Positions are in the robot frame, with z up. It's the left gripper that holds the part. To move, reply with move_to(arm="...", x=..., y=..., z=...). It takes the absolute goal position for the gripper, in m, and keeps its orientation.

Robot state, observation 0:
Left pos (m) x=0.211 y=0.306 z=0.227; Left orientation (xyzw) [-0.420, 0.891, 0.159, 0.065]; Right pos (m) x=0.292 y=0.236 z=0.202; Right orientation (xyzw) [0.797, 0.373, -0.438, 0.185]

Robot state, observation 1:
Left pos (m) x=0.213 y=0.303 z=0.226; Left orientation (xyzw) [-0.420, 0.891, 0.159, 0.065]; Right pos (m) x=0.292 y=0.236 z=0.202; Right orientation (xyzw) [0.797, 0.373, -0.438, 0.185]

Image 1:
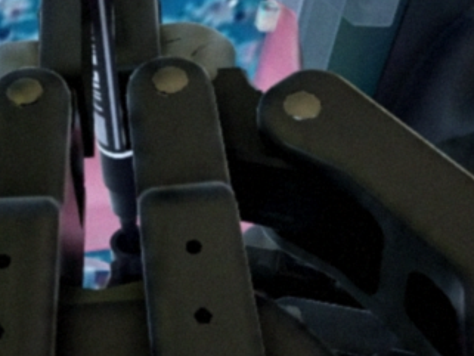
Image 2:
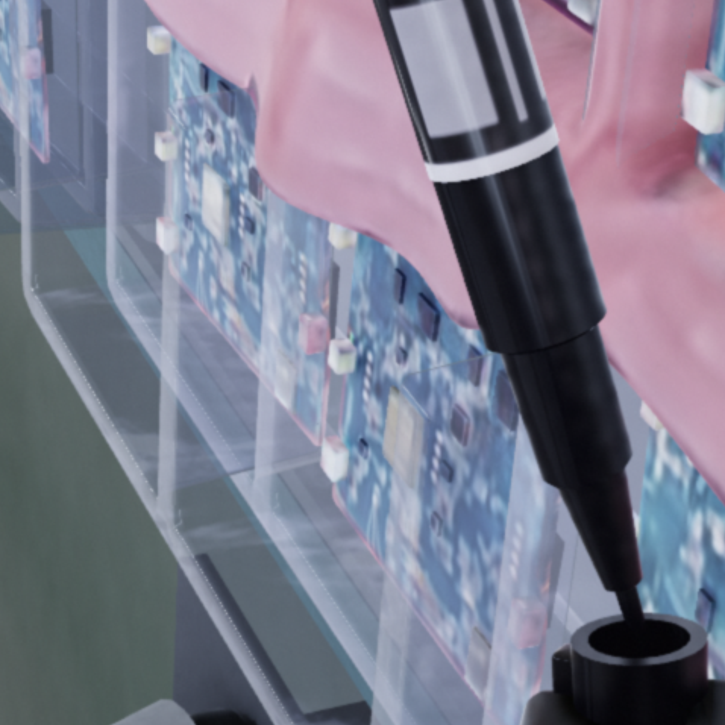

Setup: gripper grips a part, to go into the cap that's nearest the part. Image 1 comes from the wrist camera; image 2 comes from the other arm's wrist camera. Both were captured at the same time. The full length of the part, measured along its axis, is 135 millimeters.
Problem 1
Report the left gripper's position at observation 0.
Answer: x=0.211 y=0.306 z=0.227

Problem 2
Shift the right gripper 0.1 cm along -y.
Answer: move_to(arm="right", x=0.292, y=0.235, z=0.202)
